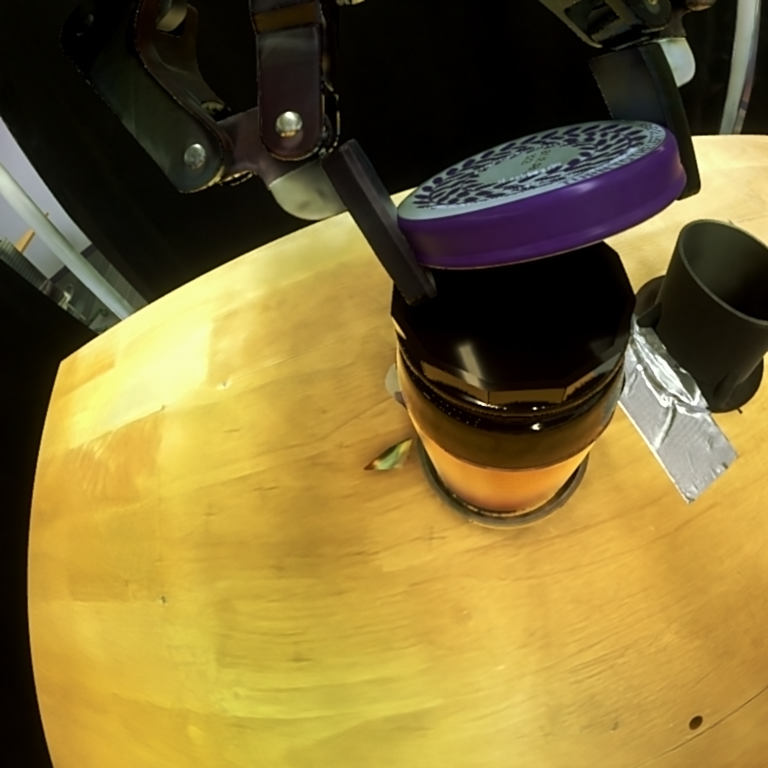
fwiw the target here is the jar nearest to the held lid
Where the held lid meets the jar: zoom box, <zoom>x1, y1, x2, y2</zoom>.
<zoom>298, 10, 768, 480</zoom>
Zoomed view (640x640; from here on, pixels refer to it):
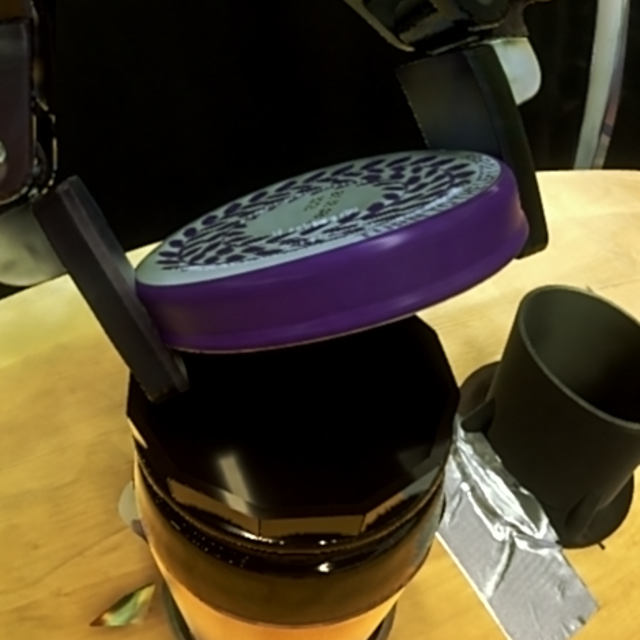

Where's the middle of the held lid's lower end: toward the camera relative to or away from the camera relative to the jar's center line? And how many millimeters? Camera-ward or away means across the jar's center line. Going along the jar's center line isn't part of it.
away, 12.2 mm

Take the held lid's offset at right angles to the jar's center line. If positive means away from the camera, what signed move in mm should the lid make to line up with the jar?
-12.2 mm

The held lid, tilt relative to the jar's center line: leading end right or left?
right

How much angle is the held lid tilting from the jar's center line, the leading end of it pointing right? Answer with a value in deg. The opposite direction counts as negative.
19.5

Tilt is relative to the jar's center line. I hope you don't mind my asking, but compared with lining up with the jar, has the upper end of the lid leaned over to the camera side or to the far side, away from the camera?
Far side

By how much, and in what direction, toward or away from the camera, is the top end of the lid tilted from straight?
17.5° away from the camera

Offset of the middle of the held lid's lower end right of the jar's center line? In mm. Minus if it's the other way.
6.0

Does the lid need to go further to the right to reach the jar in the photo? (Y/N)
N

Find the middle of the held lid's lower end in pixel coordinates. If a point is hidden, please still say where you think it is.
x=329, y=251

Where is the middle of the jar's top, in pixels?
x=292, y=366

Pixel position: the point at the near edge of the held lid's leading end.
x=307, y=344

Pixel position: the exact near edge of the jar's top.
x=276, y=522

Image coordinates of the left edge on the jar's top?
x=127, y=359

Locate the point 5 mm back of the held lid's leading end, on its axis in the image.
x=319, y=224

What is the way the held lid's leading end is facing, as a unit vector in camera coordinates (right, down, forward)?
[0.47, 0.70, 0.53]

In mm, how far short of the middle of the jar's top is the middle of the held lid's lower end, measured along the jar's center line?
15.9 mm

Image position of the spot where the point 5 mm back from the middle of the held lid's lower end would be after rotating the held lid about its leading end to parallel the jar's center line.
x=329, y=226

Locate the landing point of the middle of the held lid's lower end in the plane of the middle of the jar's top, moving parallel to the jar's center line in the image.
x=326, y=321
